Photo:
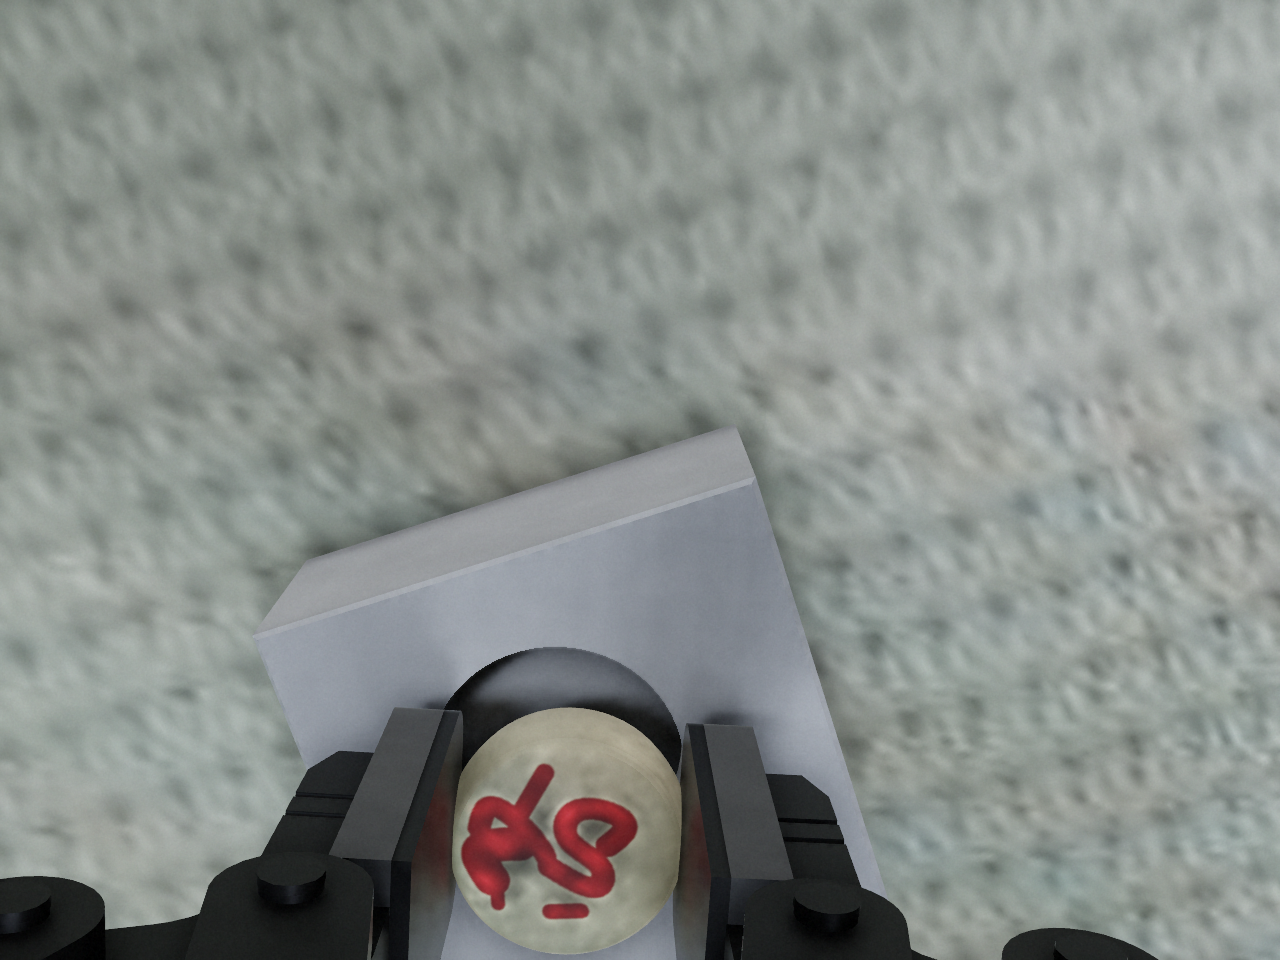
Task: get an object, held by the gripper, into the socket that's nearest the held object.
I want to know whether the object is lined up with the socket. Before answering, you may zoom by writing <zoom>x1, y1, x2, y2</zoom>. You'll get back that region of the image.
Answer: <zoom>310, 470, 800, 960</zoom>
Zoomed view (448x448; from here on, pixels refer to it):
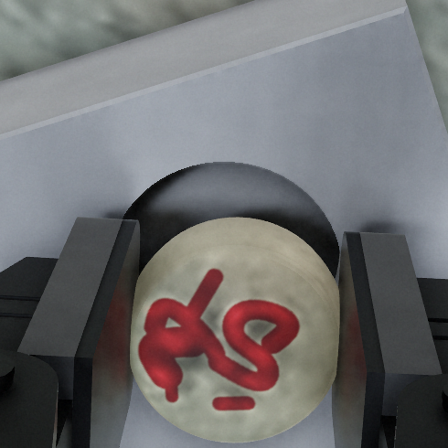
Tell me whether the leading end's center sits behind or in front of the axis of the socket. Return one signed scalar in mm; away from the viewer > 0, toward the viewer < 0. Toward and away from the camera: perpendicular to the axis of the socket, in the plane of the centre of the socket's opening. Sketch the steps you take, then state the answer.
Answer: Leading end at (237, 308), socket at (225, 272)
Gap along the axis ≈ 0.2 mm
Pushed straight in, it lands at (237, 307)
Its miss has a component of 34.1 px away from the viewer
Scale that way ≈ 7.89 px/mm
Offset = 34.1 / 7.89 = 4.3 mm
Answer: 4.3
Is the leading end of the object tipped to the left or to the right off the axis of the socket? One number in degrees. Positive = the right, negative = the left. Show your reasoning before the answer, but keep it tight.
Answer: Leading end at (237, 308)
10 mm back along its center line: (234, 347)
If it were straight, that would be at (234, 348)
The difference has a component of 0.2 px to the right
At about 9.04 px/mm, that's 0.2 / 9.04 = 0.0 mm
Its rear end leans asin(0.0 / 10) = 0° that way
Answer: 0
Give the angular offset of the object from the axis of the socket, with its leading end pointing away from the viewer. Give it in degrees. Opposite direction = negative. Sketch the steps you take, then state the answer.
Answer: If it were straight, the object would be seen about 26° from end-on
It's seen about 25° from end-on
Its rear end leans 26 - 25 = 1° toward the viewer, so its leading end points away from the viewer
Answer: 1
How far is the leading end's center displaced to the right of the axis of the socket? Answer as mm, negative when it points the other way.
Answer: 1.8
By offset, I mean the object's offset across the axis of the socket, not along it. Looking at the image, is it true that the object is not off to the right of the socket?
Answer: No
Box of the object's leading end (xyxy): [136, 213, 337, 400]
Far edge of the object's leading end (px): (229, 400)
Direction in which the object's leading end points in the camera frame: [-0.02, -0.22, 0.98]
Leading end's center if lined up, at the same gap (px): (225, 273)
